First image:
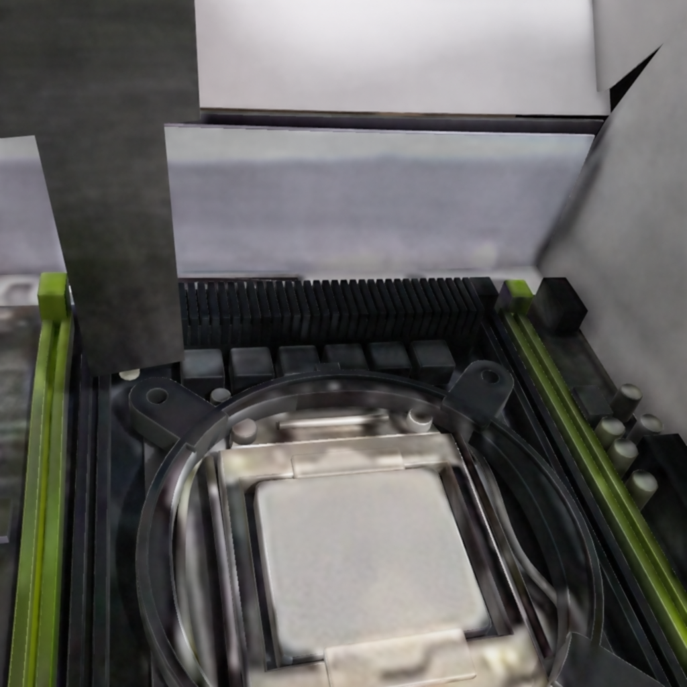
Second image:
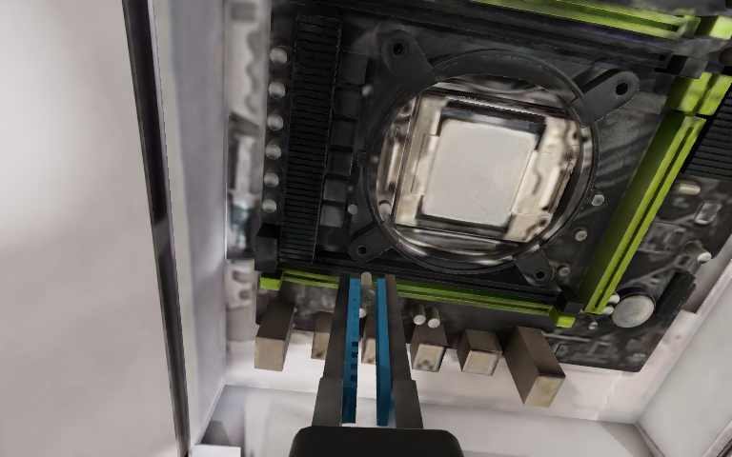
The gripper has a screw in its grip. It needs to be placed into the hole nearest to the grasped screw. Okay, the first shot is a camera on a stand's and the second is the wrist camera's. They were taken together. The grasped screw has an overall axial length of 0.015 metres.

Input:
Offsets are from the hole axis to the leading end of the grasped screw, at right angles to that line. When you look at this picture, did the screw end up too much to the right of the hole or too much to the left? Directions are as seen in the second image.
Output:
right
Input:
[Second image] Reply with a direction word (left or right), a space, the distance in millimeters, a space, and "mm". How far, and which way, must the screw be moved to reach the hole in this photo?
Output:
left 2 mm
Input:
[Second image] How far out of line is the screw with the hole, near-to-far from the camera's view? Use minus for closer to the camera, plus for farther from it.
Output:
+6 mm
